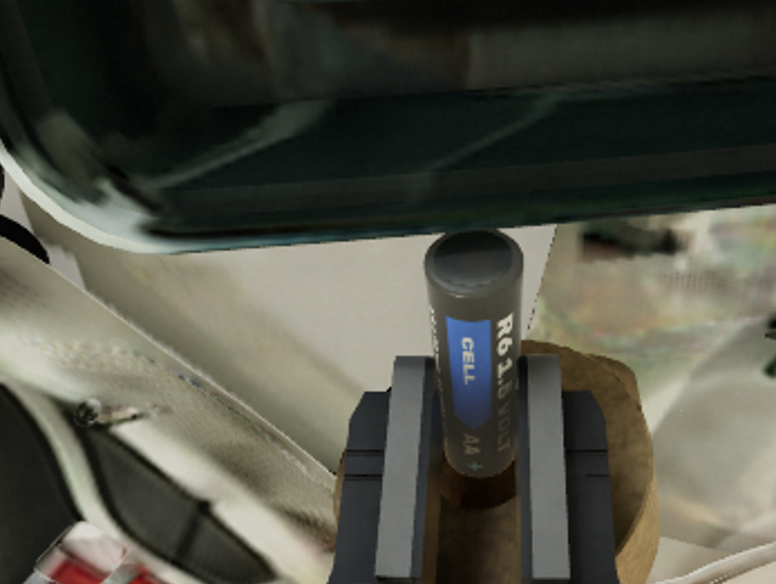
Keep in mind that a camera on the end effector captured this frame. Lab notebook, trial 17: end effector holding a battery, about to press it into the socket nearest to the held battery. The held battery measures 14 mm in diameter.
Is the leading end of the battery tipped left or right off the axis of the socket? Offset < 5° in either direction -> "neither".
Left
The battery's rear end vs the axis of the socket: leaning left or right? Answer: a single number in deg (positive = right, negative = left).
12
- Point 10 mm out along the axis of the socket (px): [469, 436]
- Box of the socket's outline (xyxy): [435, 422, 533, 509]
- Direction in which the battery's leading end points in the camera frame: [0.07, 0.54, 0.84]
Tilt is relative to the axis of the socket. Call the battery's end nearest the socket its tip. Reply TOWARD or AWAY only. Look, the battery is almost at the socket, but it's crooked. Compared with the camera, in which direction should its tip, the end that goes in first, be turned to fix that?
TOWARD
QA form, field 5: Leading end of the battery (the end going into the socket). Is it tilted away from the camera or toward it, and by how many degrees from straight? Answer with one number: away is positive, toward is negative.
5°
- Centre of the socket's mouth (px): [483, 464]
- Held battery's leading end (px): [480, 450]
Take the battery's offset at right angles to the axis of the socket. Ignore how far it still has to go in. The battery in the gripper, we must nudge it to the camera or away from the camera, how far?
To the camera, 2 mm.
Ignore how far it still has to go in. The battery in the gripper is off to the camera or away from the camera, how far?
Away from the camera, 2 mm.
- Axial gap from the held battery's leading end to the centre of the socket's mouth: 1 mm
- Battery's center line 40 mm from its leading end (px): [475, 305]
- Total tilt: 13°
